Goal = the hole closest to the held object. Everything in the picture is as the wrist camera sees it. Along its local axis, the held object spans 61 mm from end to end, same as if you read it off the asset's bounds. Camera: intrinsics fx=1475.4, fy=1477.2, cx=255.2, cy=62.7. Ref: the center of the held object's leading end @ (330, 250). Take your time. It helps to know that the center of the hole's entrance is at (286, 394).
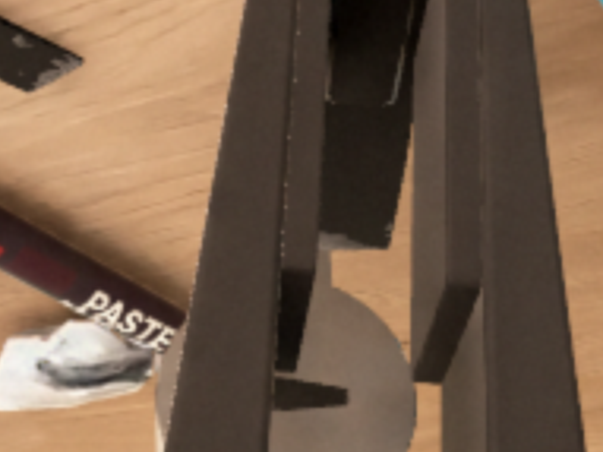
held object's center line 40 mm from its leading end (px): (365, 58)
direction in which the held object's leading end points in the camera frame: [-0.06, 0.63, 0.78]
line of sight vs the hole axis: 22°
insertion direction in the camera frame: [-0.05, 0.56, 0.83]
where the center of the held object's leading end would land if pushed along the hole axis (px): (314, 332)
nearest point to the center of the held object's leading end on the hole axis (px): (300, 316)
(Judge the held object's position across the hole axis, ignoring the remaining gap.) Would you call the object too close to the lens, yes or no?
No
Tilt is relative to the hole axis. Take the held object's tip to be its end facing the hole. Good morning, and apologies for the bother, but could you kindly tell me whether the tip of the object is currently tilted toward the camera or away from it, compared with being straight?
Toward
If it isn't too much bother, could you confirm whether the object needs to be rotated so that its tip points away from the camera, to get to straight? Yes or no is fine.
Yes
